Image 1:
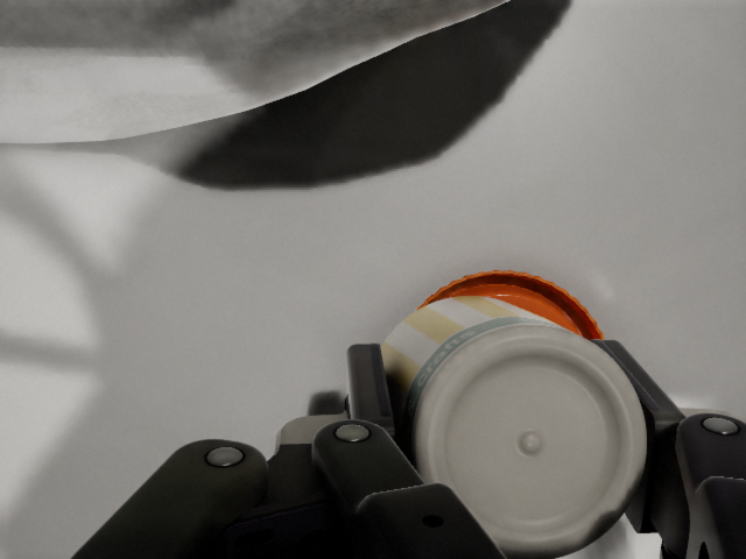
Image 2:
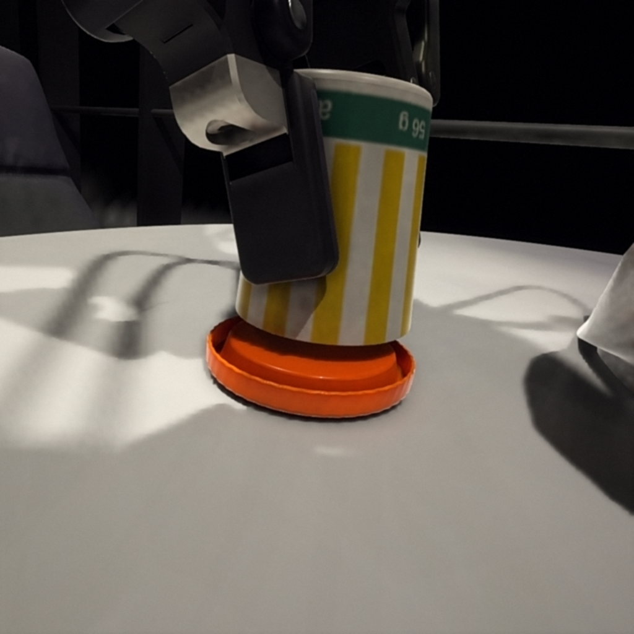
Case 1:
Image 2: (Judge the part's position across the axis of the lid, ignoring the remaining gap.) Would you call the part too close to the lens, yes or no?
No

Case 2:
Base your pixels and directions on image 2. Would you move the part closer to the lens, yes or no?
Yes

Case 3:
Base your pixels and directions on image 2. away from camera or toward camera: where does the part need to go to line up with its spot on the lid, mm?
toward camera, 8.9 mm

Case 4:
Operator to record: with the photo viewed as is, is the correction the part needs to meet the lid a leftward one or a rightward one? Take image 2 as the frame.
Leftward

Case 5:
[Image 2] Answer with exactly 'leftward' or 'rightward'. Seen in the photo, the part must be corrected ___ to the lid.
leftward
